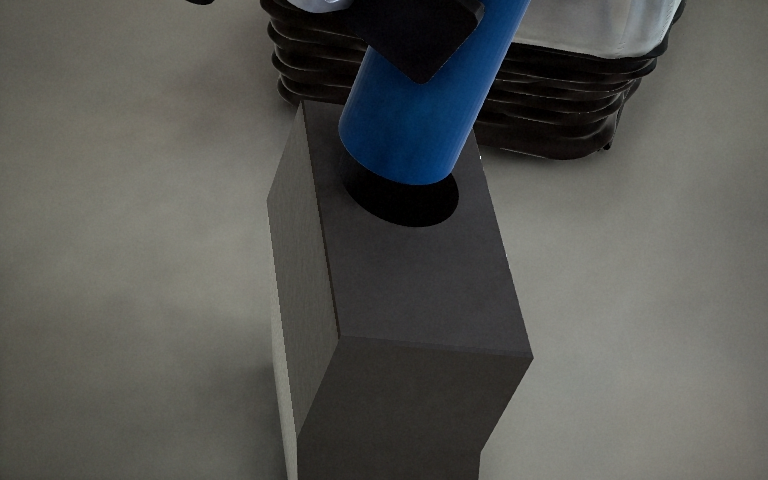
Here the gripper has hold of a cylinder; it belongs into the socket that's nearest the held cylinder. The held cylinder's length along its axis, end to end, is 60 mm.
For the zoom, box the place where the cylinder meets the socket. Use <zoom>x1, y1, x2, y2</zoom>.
<zoom>310, 50, 550, 290</zoom>
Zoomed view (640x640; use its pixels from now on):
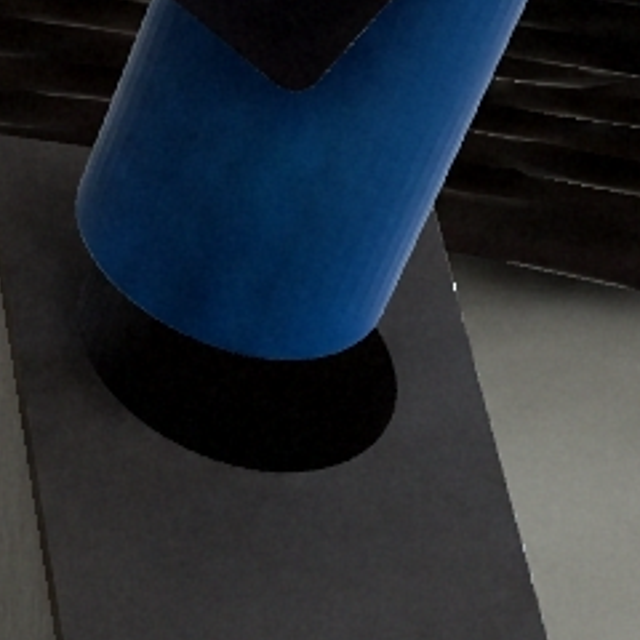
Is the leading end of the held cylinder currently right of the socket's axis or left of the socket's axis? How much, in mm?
left, 3.9 mm
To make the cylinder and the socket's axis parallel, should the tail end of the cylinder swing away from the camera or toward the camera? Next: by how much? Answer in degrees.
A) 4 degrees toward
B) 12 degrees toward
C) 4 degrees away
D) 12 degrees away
A
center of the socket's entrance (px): [238, 347]
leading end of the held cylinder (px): [229, 253]
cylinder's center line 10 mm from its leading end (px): [267, 164]
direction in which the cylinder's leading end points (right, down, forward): [-0.32, 0.72, 0.61]
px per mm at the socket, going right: 11.3
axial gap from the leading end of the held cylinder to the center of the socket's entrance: 9.0 mm
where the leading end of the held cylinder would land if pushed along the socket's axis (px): [198, 327]
